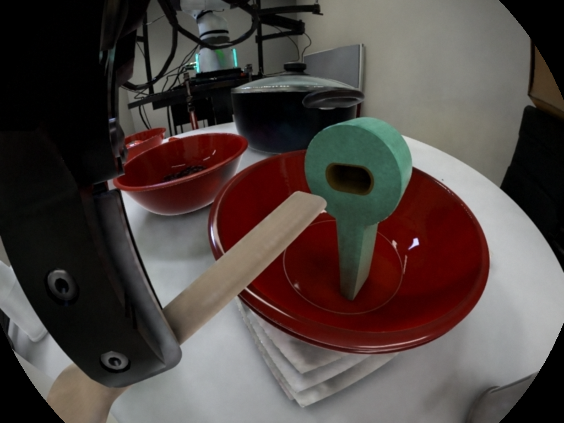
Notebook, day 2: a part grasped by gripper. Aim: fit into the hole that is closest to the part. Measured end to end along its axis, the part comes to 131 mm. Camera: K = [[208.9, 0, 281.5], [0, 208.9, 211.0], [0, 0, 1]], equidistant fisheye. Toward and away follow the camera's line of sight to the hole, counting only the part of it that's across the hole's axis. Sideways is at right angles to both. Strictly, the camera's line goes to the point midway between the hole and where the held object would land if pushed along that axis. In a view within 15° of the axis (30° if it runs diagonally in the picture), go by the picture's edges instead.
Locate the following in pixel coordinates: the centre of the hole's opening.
(348, 178)
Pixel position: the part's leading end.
(311, 198)
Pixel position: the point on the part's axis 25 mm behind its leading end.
(254, 250)
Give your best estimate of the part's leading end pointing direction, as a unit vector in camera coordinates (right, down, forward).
[0.67, -0.58, 0.47]
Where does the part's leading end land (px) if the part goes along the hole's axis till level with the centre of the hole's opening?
(341, 175)
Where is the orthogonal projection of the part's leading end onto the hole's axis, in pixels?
(319, 203)
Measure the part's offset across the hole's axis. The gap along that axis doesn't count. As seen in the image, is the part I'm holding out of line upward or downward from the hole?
upward
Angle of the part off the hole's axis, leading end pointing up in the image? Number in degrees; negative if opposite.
5
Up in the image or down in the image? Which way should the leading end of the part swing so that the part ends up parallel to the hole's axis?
down
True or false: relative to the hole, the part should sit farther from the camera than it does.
False
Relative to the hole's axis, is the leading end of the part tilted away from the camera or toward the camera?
toward
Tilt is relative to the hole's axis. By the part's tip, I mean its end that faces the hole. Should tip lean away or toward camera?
away
